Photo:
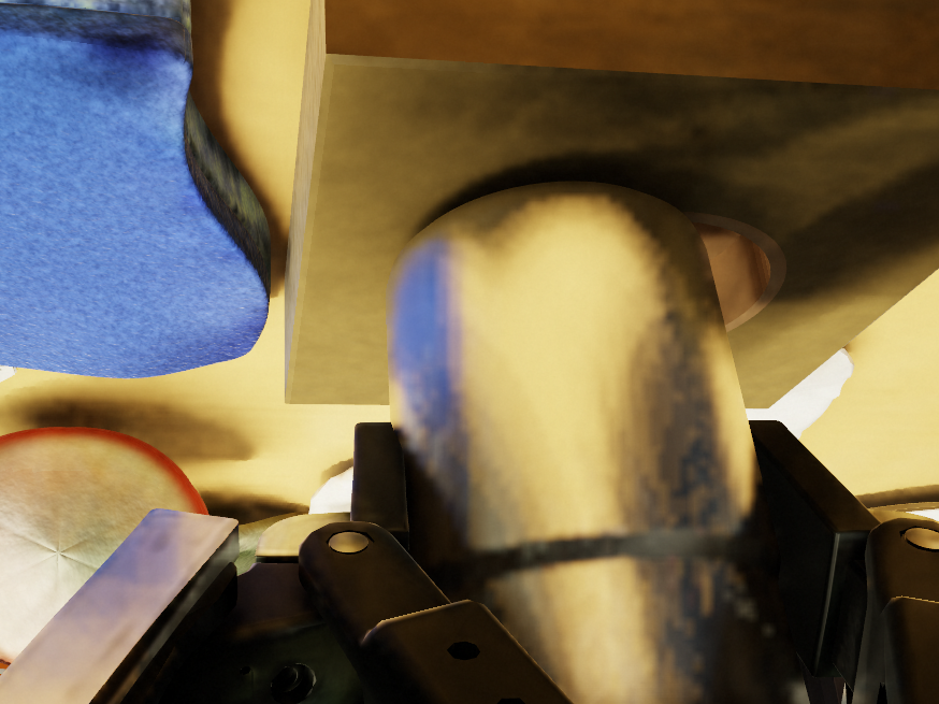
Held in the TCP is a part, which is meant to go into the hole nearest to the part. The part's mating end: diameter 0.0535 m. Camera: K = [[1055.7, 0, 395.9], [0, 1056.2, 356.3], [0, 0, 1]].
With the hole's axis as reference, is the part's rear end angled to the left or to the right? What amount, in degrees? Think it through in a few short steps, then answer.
Leading end at [540, 259]
50 mm back along its center line: [579, 548]
If it were straight, that would be at [575, 550]
The difference has a component of 5.1 px to the right
At about 6.8 px/mm, that's 5.1 / 6.8 = 0.8 mm
Its rear end leans asin(0.8 / 50) = 1° that way, so its leading end points to the left
=> right, 1 deg

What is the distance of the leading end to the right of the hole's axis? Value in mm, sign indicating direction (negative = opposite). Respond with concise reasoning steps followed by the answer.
Leading end at [540, 259], hole at [616, 299]
Gap along the axis ≈ 3.2 mm
Pushed straight in, it lands at [538, 242]
Its miss has a component of 69.5 px to the left
Scale that way ≈ 5.65 px/mm
Offset = 69.5 / 5.65 = 12.3 mm
=> -12.3

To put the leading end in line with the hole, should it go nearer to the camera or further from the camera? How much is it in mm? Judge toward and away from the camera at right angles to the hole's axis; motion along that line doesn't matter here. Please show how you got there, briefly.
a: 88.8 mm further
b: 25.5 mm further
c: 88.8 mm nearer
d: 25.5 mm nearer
Leading end at [540, 259], hole at [616, 299]
Gap along the axis ≈ 3.2 mm
Pushed straight in, it lands at [538, 242]
Its miss has a component of 67.1 px nearer to the camera
Scale that way ≈ 2.63 px/mm
Offset = 67.1 / 2.63 = 25.5 mm
=> b

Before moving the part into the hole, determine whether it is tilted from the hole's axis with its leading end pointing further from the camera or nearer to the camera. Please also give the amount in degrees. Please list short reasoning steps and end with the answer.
Leading end at [540, 259]
50 mm back along its center line: [579, 548]
If it were straight, that would be at [575, 550]
The difference has a component of 1.5 px nearer to the camera
At about 1.64 px/mm, that's 1.5 / 1.64 = 0.9 mm
Its rear end leans asin(0.9 / 50) = 1° that way, so its leading end points further from the camera
=> further, 1 deg

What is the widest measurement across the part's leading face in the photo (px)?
291 px

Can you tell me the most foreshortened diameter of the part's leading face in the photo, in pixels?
147 px

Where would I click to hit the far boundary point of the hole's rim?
[620, 358]

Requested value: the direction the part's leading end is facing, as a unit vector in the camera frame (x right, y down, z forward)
[-0.06, -0.90, 0.44]

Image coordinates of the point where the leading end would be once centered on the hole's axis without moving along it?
[618, 314]
